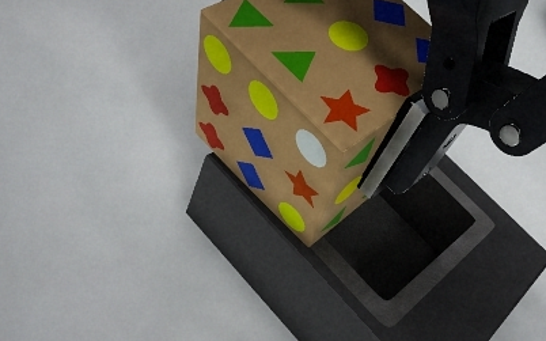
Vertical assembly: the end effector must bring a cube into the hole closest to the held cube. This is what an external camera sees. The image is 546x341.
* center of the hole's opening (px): (378, 197)
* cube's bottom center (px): (310, 147)
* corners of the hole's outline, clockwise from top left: (261, 171), (372, 117), (477, 220), (386, 304)
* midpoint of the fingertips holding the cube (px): (312, 122)
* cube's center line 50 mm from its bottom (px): (343, 49)
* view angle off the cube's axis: 35 degrees
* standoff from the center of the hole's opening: 5.4 mm
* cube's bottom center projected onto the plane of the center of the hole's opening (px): (305, 158)
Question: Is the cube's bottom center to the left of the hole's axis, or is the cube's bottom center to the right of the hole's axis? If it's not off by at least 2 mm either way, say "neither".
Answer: left
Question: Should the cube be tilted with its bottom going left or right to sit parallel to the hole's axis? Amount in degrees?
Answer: left, 4 degrees
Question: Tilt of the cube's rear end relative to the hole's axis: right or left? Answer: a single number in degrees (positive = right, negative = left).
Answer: -4
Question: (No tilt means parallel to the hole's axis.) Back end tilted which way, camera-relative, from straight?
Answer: Toward the camera.
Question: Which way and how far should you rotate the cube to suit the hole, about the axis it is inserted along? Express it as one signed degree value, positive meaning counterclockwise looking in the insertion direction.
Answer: -2°
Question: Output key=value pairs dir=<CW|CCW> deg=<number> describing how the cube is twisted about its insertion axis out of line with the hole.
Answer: dir=CCW deg=2
